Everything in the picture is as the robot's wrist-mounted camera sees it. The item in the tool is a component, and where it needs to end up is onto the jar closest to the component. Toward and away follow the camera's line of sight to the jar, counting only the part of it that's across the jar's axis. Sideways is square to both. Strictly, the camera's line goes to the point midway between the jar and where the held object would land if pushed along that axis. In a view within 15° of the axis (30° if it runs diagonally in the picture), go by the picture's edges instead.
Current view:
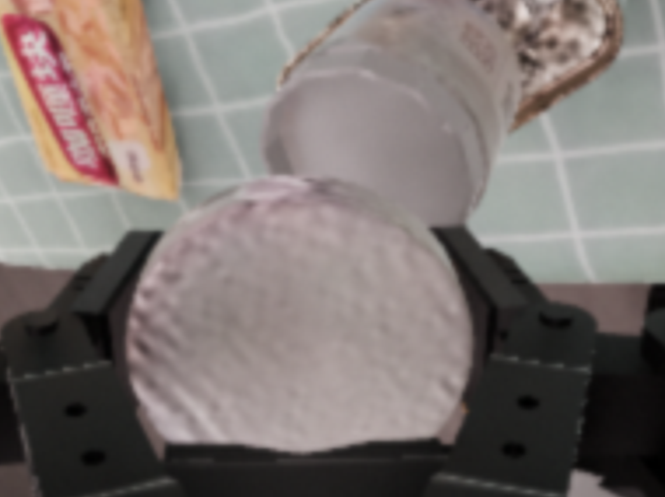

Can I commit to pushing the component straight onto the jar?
Not yet. Tilt the component's back end 16.2 degrees left and 26.6 degrees farther from the camera, pivoting on its leading end. Shift the component 6.4 mm left and 3.6 mm farther from the camera. Then slide it straight on.
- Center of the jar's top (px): (361, 171)
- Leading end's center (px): (298, 327)
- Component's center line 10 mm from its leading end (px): (299, 360)
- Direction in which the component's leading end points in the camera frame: [-0.04, -0.33, 0.94]
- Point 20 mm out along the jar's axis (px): (321, 228)
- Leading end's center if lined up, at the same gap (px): (259, 316)
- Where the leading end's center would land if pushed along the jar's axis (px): (394, 177)
